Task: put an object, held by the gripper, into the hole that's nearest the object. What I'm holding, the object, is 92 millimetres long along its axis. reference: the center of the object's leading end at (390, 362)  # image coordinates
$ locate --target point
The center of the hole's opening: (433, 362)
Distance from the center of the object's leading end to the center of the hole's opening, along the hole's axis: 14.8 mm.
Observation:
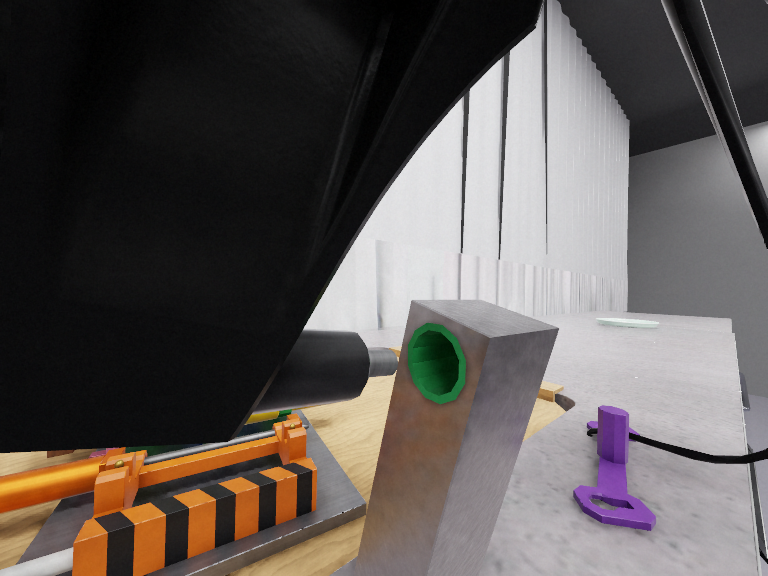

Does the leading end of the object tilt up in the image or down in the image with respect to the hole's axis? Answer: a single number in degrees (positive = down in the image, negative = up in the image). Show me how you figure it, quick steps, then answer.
Leading end at (390, 362)
20 mm back along its center line: (313, 366)
If it were straight, that would be at (310, 375)
The difference has a component of 8.9 px up in the image
At about 5.24 px/mm, that's 8.9 / 5.24 = 1.7 mm
Its back end leans asin(1.7 / 20) = 5° that way, so its leading end points down in the image
Final answer: +5
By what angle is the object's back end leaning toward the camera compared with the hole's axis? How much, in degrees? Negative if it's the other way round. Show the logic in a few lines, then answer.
If it were straight, the object would be seen about 53° from end-on
It's seen about 48° from end-on
Its back end leans 53 - 48 = 5° toward the camera, so its leading end points away from the camera
Final answer: +5
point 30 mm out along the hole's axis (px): (333, 381)
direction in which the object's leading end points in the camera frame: [0.76, 0.13, 0.64]
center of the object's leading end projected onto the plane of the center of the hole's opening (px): (433, 355)
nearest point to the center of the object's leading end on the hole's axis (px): (390, 370)
